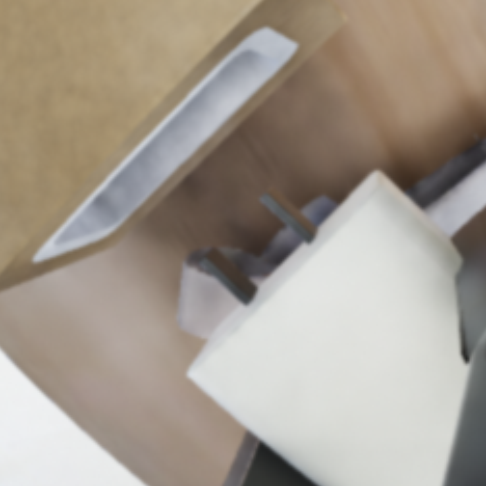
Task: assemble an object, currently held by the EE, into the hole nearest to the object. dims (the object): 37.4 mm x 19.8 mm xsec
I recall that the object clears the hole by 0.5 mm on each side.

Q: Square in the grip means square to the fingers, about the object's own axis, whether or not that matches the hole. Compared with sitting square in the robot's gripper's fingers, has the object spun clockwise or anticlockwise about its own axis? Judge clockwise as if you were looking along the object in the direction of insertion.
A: clockwise

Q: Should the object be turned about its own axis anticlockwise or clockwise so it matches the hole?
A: anticlockwise

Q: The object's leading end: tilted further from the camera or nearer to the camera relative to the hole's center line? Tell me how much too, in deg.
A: 4 deg nearer

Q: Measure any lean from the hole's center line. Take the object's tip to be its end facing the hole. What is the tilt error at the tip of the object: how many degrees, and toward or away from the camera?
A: 4° toward the camera

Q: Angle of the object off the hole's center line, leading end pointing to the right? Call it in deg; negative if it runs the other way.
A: -5

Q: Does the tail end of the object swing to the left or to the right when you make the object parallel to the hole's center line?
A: left
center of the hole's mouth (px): x=167, y=151
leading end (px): x=235, y=223
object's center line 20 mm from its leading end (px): x=339, y=320
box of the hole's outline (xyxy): [45, 46, 282, 249]
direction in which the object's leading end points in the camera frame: [-0.72, -0.69, 0.07]
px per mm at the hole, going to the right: 7.1
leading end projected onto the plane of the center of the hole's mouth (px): x=173, y=150
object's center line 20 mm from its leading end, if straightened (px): x=332, y=330
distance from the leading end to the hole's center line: 1.8 mm
